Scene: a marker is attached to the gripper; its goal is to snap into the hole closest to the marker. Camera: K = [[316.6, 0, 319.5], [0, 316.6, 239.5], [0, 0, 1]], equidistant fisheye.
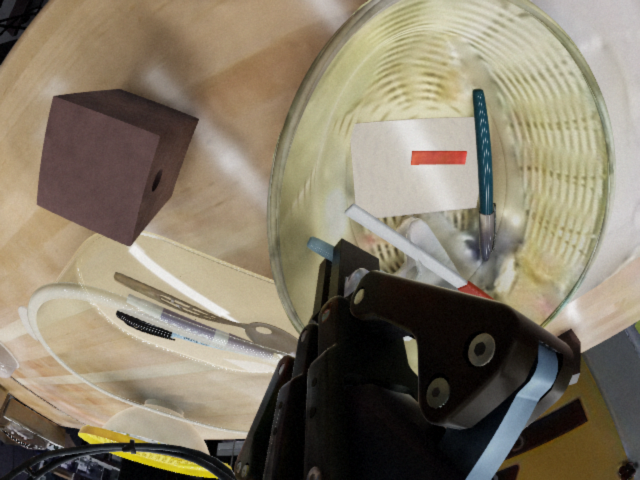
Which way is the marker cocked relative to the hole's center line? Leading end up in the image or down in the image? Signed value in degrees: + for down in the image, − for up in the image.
-6.8
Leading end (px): (308, 240)
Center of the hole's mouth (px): (157, 180)
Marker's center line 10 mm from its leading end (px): (327, 250)
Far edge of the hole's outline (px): (159, 181)
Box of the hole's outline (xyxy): [152, 168, 162, 191]
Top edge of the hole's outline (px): (162, 168)
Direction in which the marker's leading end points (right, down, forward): [-0.86, -0.47, -0.20]
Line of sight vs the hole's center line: 76.8°
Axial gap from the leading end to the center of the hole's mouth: 71 mm
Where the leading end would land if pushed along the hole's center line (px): (158, 180)
